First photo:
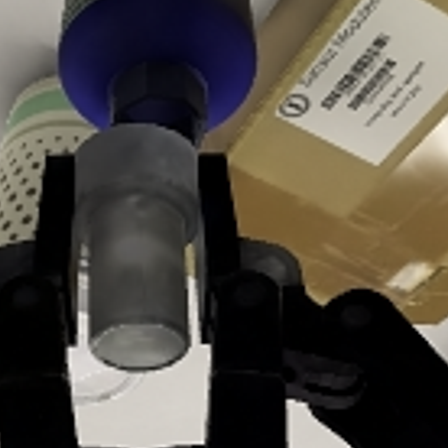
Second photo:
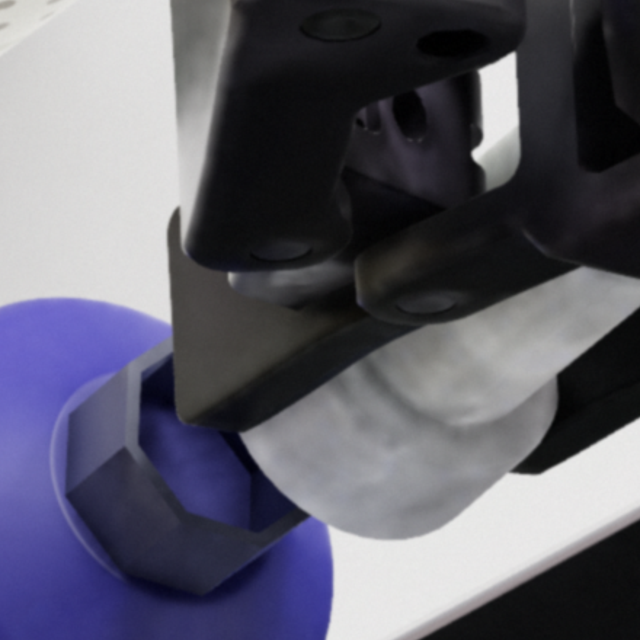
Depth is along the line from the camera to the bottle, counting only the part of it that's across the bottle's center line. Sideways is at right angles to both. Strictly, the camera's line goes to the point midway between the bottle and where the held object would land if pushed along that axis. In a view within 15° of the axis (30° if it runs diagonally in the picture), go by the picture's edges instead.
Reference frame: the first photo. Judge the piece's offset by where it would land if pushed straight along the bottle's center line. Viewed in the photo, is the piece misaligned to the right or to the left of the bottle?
Left
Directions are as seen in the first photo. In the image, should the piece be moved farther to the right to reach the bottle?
Yes
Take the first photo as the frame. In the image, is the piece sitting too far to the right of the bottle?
No
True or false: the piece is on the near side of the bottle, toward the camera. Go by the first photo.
True
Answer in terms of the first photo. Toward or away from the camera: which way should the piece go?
Away from the camera
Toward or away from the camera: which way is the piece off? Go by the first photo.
Toward the camera
